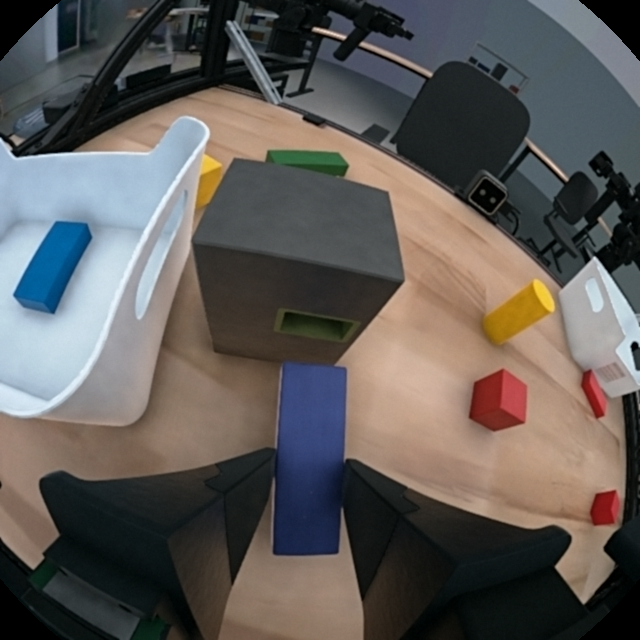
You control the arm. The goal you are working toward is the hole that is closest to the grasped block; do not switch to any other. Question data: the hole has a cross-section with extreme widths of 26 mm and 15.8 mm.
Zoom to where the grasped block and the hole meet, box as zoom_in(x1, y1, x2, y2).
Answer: zoom_in(130, 270, 480, 620)
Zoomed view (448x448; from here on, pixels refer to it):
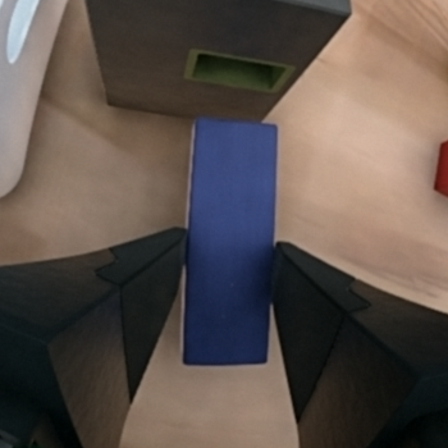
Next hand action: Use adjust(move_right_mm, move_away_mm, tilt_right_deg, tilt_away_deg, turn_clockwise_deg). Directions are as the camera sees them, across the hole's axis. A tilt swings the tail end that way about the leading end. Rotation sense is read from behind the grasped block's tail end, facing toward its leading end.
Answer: adjust(0.1, -12.1, -1, -8, 3)
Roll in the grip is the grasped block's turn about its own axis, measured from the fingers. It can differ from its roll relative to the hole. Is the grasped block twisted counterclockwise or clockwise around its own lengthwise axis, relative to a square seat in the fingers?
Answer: Clockwise
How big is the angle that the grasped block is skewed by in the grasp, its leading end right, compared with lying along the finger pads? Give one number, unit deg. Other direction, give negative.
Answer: -4.0
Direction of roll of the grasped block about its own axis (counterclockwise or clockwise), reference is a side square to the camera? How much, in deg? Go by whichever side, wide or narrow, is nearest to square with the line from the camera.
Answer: Clockwise, 9.2°
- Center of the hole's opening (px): (237, 73)
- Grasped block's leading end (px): (234, 124)
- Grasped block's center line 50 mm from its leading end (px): (225, 283)
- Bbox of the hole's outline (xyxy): [191, 52, 287, 90]
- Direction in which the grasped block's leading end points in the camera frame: [0.05, -0.93, 0.37]
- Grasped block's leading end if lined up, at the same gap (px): (235, 110)
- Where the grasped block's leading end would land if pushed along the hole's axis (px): (236, 90)
